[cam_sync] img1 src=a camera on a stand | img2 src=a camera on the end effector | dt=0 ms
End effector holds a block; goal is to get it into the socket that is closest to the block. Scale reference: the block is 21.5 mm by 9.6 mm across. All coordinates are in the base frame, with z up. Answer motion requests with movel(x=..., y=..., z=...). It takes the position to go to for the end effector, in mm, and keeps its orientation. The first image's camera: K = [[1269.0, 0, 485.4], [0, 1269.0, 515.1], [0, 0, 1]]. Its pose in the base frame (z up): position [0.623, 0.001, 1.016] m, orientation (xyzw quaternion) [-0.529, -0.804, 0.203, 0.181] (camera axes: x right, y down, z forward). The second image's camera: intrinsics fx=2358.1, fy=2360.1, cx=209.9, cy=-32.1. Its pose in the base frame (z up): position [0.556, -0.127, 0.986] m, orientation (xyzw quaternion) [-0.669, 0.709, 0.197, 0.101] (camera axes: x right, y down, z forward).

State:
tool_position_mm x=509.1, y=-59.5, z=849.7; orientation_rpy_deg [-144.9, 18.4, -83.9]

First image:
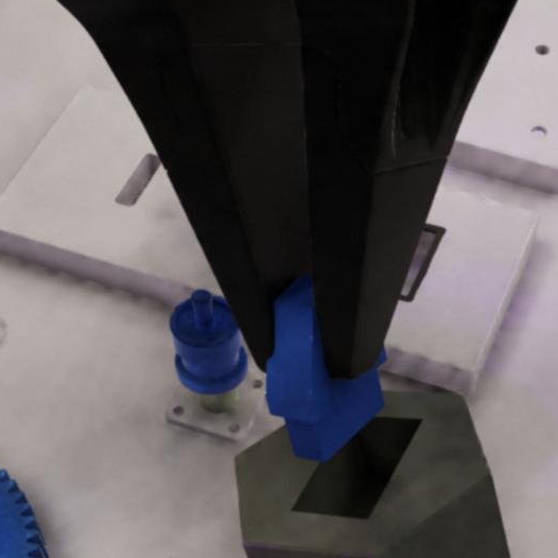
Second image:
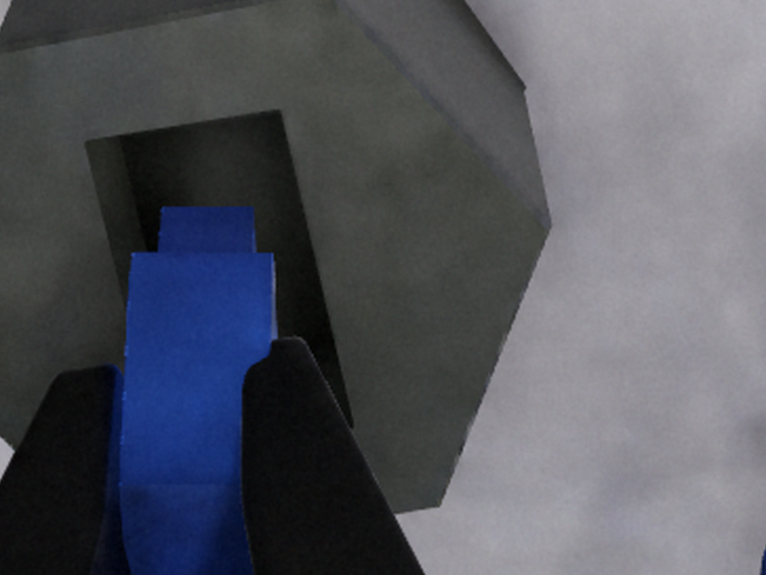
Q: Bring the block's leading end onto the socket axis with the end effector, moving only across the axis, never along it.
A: movel(x=507.6, y=-59.4, z=849.4)
